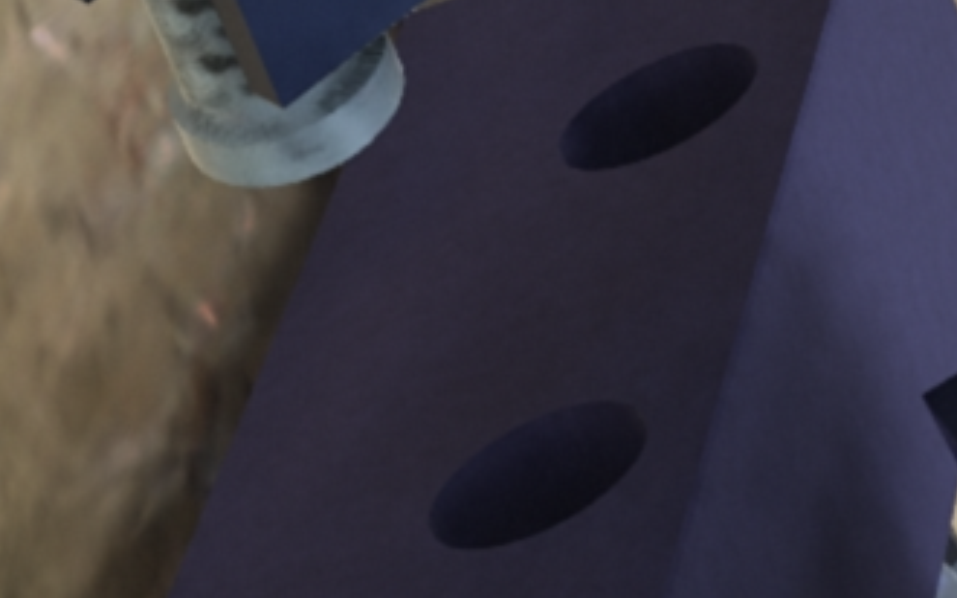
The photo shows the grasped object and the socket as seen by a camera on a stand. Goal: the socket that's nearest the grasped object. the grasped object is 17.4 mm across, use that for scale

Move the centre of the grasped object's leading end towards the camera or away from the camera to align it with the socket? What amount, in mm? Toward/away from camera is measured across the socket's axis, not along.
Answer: Towards, 7.1 mm
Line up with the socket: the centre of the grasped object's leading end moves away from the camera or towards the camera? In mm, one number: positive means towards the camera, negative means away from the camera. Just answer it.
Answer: +7.1
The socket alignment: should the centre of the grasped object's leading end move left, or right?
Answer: Right
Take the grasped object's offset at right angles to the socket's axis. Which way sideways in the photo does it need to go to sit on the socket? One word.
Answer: right
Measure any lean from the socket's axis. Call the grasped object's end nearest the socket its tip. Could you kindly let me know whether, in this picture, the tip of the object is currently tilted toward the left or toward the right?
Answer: The tip is tilted toward the left.
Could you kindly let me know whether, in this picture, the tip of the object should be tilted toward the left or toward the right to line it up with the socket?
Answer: The tip should be tilted toward the right.
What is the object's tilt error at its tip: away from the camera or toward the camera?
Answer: The tip is off by 14° away from the camera.
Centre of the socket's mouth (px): x=537, y=474
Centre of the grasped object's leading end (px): x=297, y=113
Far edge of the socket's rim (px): x=512, y=429
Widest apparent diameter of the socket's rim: 243 px
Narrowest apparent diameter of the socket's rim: 105 px
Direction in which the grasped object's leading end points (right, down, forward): [0.33, 0.71, 0.62]
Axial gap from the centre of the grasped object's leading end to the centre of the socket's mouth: 33.1 mm
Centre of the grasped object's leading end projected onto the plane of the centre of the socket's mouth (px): x=486, y=458
